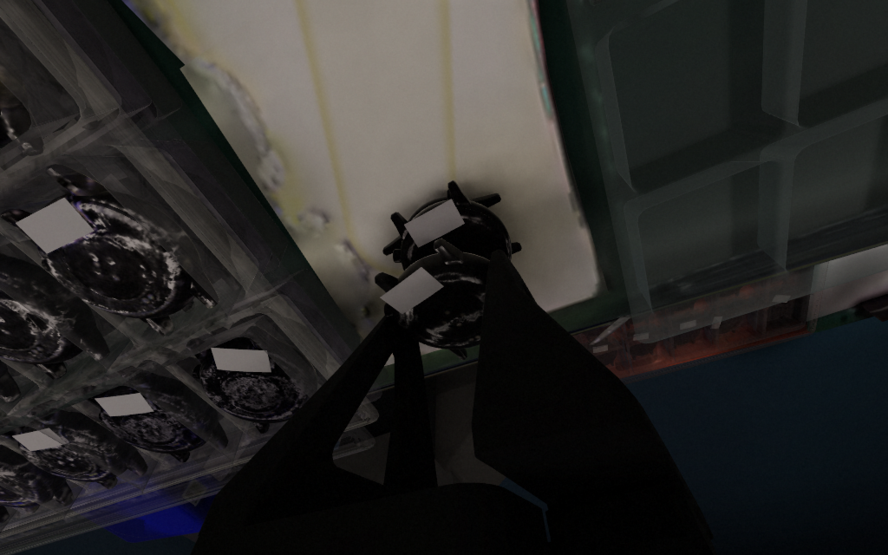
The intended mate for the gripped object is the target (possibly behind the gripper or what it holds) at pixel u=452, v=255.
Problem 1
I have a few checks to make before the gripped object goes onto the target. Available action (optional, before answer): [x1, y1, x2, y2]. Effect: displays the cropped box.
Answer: [370, 180, 610, 420]
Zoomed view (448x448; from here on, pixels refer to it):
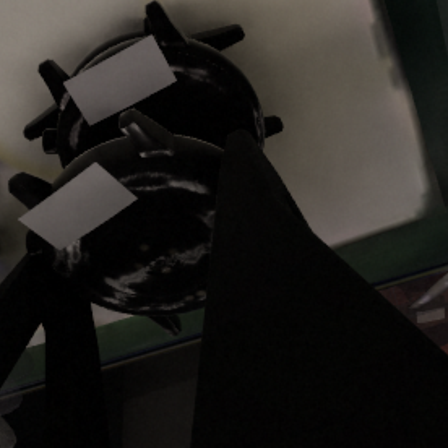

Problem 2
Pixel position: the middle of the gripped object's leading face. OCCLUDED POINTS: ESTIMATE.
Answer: [154, 214]

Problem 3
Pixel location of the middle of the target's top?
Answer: [153, 140]

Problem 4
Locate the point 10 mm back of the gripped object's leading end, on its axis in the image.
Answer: [155, 251]

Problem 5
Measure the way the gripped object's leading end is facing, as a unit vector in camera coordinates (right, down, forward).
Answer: [0.00, -0.66, 0.75]

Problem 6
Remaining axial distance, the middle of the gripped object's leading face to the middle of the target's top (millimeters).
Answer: 8.9 mm

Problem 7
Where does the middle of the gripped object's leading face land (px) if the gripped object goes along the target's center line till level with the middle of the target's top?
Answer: [153, 192]

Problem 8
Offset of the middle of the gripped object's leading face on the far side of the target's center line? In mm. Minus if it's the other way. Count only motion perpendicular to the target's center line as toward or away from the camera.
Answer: 12.4

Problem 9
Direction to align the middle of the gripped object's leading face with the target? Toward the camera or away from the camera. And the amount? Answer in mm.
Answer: 12.4 mm toward

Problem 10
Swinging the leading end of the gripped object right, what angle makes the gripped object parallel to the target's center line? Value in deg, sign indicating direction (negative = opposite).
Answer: -1

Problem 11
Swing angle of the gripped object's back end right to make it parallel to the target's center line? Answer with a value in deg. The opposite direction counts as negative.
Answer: 1

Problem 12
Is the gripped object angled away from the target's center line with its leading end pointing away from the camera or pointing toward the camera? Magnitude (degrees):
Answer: 11 degrees toward

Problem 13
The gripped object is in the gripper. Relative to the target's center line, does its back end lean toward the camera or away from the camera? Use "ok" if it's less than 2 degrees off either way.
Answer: away
